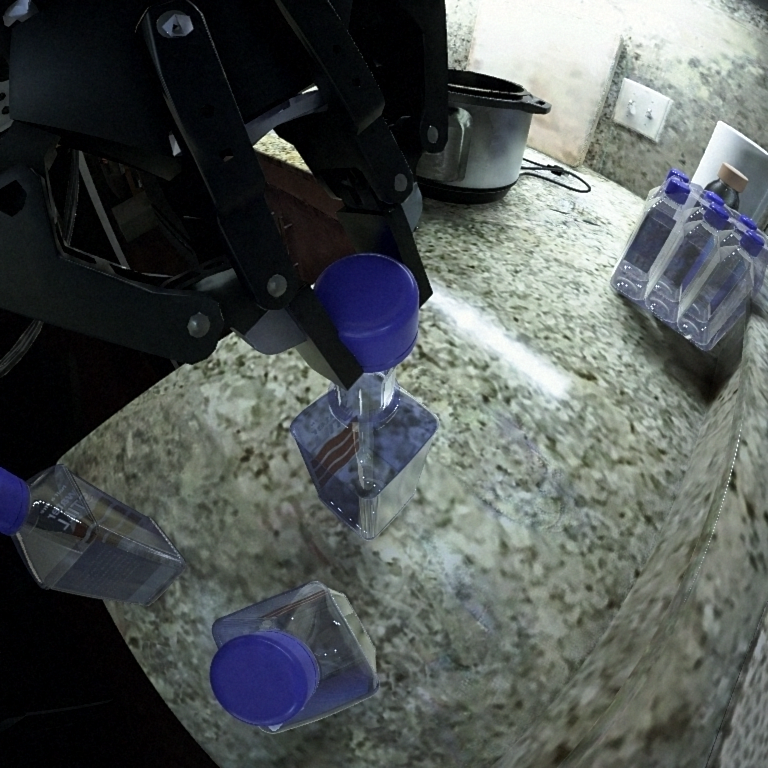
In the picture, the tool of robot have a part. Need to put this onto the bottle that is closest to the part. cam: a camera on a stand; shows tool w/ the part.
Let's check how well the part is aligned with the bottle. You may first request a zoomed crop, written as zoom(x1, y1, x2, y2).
zoom(270, 230, 520, 480)
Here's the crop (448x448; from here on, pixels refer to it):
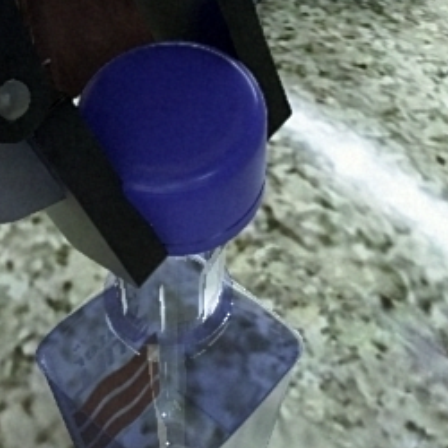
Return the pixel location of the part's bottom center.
(179, 177)
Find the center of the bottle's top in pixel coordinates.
(167, 237)
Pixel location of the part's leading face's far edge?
(177, 108)
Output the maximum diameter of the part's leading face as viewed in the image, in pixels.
171 px
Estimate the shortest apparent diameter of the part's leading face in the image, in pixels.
146 px
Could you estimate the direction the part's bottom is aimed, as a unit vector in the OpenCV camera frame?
[0.06, 0.38, 0.92]
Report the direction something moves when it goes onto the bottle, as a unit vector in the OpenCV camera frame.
[-0.03, 0.55, 0.83]
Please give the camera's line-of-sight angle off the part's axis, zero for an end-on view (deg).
30.9°
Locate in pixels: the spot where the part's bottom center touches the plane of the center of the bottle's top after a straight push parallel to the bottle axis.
(179, 259)
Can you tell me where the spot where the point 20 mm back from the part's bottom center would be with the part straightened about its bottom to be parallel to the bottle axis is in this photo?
(180, 95)
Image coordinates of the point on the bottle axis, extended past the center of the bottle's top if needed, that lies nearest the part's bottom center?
(165, 155)
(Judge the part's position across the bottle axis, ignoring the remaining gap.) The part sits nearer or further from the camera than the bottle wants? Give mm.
Nearer, 5.7 mm.
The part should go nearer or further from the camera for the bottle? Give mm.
Further, 5.7 mm.
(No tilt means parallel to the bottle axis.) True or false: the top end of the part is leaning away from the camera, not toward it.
False
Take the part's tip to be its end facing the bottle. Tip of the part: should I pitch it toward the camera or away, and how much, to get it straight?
Toward, 11.4°
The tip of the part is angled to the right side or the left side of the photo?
It is angled to the right side.
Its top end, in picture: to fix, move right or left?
right
